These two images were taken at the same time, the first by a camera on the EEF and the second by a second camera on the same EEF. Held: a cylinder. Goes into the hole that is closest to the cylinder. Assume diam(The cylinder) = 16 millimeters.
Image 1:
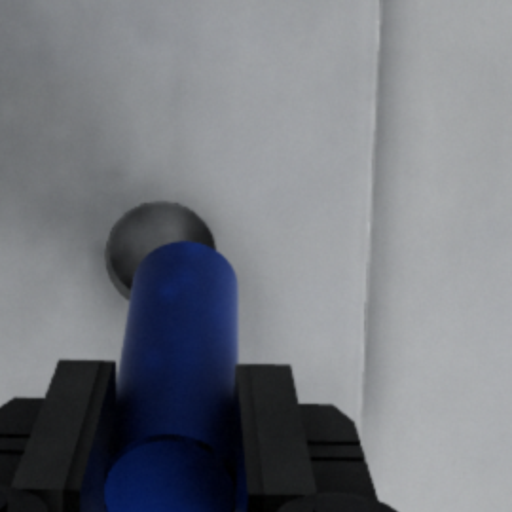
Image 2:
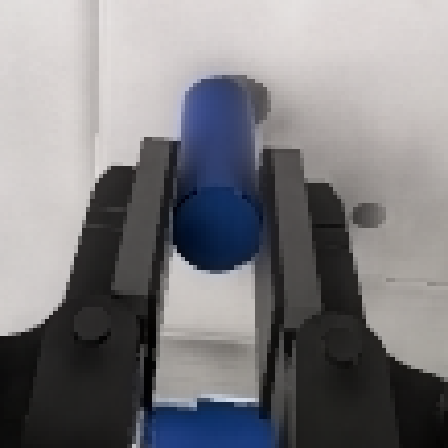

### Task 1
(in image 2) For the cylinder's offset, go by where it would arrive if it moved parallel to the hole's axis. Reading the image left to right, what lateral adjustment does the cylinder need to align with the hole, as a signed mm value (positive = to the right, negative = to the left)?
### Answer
+3.9 mm
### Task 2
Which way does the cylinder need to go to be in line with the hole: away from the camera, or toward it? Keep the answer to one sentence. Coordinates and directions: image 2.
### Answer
It needs to go away from the camera.
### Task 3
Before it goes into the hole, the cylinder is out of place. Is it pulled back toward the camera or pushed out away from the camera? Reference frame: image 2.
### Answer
Pulled back
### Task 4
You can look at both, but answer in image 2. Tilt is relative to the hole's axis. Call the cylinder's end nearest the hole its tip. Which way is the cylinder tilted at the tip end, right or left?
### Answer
Left
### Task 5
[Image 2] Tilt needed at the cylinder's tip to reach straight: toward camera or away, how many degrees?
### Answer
Toward, 18°
